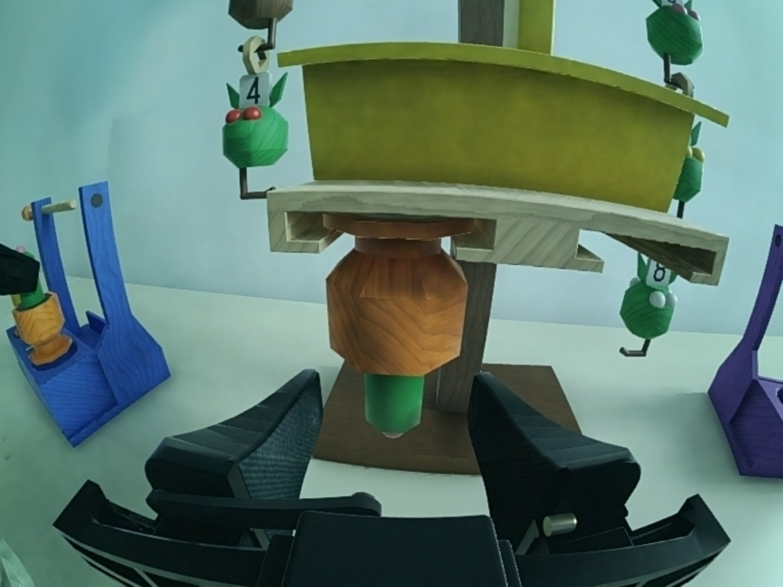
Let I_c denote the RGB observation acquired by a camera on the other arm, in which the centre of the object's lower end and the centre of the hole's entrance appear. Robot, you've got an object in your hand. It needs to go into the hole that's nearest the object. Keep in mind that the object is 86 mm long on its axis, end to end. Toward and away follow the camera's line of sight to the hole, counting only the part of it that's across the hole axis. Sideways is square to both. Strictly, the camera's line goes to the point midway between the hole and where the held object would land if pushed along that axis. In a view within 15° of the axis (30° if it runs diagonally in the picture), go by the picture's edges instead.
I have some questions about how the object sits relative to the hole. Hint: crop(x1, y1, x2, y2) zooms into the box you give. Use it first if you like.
crop(0, 220, 210, 430)
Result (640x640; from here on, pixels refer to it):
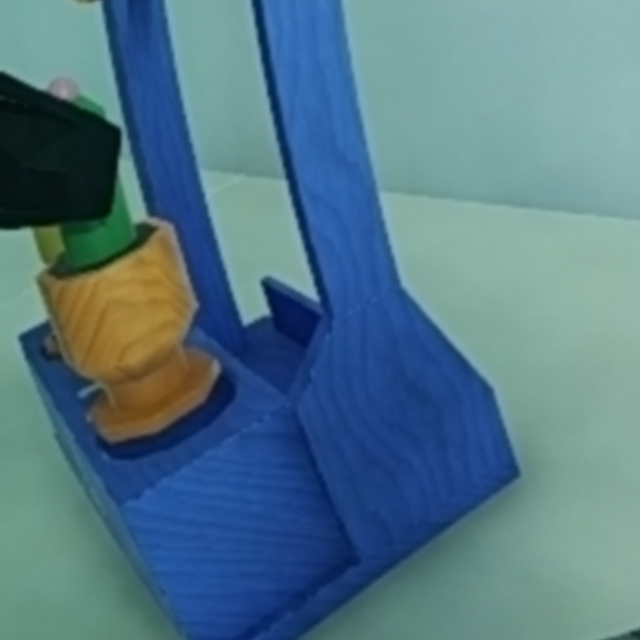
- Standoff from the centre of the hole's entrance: 3 mm
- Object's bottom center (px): [155, 399]
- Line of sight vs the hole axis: 69°
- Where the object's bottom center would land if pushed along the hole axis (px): [159, 410]
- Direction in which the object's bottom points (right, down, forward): [-0.02, 0.92, 0.38]
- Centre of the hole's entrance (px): [166, 410]
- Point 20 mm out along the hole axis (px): [140, 341]
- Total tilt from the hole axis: 0°
